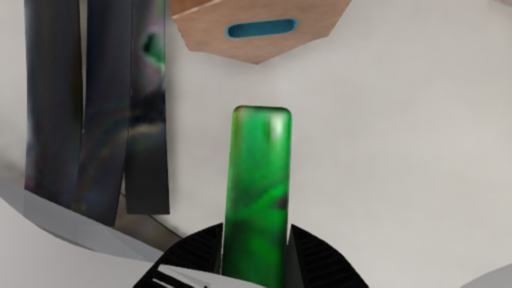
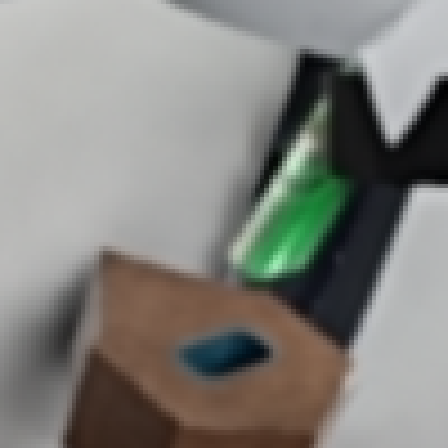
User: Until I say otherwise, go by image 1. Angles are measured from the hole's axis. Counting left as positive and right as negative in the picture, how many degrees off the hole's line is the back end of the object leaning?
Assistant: 11°
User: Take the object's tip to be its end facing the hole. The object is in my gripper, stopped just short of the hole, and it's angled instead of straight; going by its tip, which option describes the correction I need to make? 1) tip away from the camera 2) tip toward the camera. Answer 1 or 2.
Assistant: 2
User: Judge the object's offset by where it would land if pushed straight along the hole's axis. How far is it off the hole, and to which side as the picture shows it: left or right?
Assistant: 3 mm to the left
